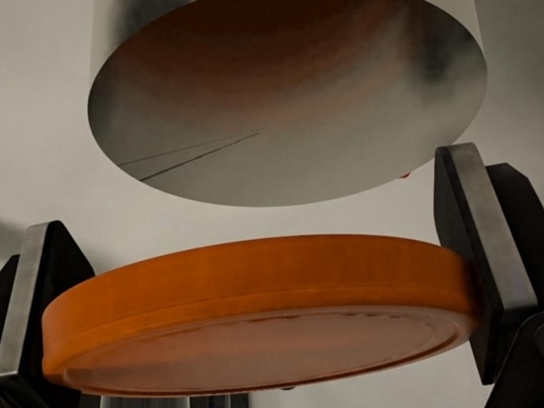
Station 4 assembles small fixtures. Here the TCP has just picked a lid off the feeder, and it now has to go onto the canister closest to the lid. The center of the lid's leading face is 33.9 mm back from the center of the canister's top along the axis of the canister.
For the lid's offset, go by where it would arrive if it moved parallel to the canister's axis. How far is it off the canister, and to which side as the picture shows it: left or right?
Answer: 7.1 mm to the left

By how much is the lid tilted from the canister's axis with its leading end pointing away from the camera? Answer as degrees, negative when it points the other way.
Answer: -2

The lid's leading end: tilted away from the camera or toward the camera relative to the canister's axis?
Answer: Toward

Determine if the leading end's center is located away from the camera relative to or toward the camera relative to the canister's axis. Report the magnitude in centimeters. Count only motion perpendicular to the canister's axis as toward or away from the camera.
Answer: 0.91 cm away

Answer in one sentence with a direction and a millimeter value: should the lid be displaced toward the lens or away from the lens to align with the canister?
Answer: It should be displaced 9.1 mm toward the lens.

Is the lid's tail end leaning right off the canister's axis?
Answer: Yes

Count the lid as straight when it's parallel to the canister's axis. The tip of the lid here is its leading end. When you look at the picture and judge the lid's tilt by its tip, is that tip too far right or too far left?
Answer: The tip is too far left.

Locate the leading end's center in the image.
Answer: (251, 311)

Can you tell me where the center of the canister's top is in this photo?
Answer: (280, 124)

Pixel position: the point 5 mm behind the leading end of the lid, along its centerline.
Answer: (254, 337)

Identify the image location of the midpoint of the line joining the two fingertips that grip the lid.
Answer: (242, 187)

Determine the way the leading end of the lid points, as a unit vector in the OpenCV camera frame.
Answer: [-0.09, -0.94, 0.32]

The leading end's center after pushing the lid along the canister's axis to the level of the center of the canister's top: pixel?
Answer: (245, 151)

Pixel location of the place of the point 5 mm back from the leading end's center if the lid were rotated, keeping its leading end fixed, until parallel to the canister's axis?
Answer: (252, 337)
